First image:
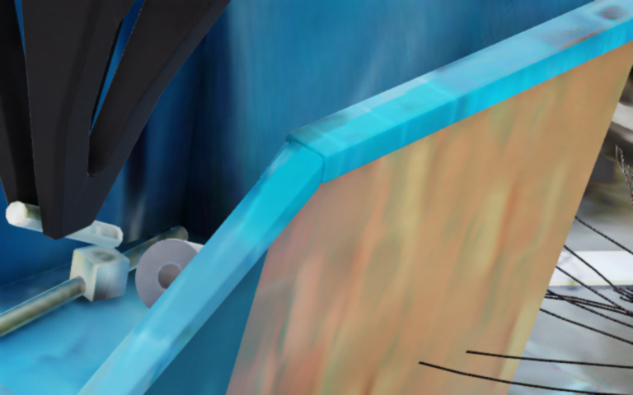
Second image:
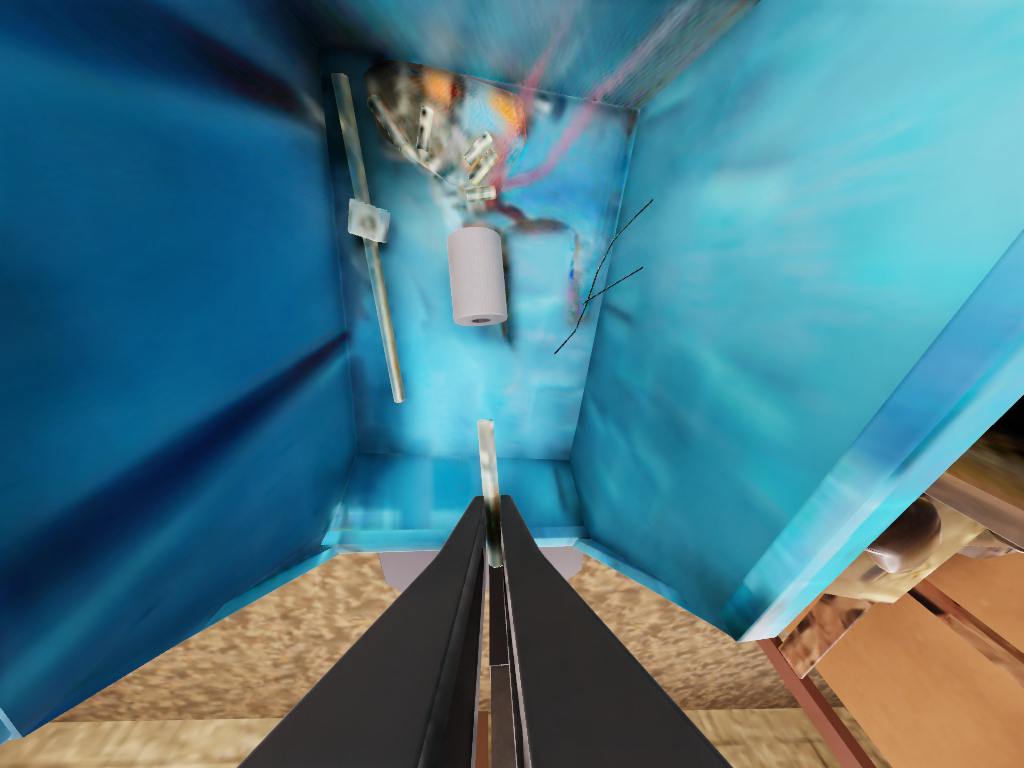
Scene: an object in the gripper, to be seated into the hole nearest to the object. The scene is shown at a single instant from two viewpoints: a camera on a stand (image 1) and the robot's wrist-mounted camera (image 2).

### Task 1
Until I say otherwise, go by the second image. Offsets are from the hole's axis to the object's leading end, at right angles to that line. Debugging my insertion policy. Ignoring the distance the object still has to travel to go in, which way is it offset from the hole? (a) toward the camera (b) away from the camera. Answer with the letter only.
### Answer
a
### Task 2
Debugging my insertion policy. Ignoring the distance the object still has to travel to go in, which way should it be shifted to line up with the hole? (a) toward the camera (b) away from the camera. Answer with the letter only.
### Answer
b
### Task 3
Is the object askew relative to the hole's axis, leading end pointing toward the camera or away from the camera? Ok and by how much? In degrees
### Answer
0°
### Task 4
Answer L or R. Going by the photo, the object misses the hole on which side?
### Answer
L
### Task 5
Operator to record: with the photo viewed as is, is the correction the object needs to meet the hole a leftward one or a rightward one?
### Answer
Rightward
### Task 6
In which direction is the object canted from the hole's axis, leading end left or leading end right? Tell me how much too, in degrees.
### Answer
0°
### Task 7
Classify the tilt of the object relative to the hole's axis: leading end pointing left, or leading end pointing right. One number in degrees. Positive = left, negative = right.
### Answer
0
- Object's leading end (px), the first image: x=113, y=236
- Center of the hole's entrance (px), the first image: x=169, y=277
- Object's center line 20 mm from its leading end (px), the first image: x=73, y=227
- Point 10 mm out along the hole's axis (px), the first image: x=152, y=273
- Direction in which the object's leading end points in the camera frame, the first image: [0.36, 0.12, 0.93]
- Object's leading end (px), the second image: x=485, y=419
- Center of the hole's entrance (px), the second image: x=480, y=320
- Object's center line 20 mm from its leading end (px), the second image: x=490, y=481
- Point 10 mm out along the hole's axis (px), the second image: x=483, y=349
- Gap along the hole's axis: 33.7 mm
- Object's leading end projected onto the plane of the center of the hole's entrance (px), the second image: x=476, y=316
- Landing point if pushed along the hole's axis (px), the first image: x=174, y=250
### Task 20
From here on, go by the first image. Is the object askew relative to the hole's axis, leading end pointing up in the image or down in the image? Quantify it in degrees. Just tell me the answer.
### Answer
0°
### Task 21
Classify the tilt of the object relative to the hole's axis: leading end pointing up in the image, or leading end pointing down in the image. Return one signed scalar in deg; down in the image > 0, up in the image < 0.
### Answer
0
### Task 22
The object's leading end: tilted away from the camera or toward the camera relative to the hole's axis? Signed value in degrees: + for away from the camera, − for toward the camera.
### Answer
0
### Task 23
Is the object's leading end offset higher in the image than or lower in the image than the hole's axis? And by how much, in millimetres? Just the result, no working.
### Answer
6.4 mm higher
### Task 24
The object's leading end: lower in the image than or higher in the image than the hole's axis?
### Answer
Higher
